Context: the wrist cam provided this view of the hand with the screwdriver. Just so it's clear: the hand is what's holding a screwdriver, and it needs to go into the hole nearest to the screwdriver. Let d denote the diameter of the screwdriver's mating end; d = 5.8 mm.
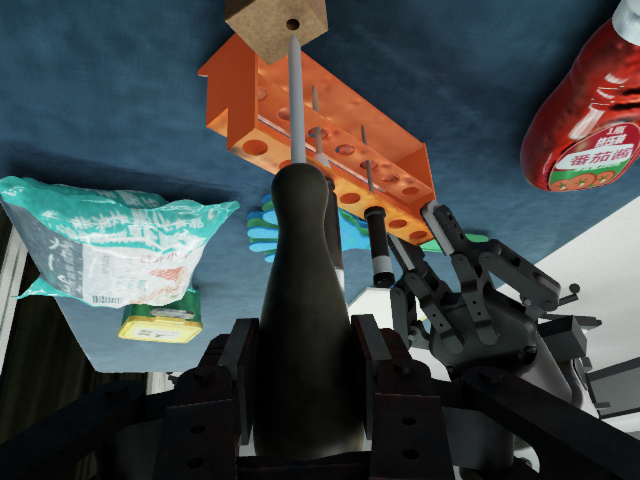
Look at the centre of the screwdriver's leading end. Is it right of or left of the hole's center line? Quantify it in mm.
0.1 mm right

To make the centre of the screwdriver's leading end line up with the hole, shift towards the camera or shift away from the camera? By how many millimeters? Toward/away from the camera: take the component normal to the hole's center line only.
1.5 mm towards

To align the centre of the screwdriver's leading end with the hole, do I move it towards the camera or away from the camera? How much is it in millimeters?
1.5 mm towards

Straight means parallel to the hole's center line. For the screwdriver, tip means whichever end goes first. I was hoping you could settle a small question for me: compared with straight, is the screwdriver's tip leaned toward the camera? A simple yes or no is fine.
No

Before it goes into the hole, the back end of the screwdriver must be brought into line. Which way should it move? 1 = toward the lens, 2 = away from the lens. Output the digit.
2

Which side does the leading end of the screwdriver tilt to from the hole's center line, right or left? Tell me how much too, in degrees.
1 deg right

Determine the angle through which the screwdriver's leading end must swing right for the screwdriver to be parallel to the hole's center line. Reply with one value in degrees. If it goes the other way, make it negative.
-1
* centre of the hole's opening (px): x=292, y=24
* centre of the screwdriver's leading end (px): x=293, y=36
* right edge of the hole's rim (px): x=299, y=24
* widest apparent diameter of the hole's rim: 14 px
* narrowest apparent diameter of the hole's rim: 12 px
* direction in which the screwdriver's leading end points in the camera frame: [-0.05, -0.87, 0.49]

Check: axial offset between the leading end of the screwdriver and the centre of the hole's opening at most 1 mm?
no
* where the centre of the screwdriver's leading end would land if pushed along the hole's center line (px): x=293, y=27
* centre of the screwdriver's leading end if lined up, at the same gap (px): x=293, y=33
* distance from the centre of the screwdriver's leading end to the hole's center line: 1.5 mm
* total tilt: 2 deg
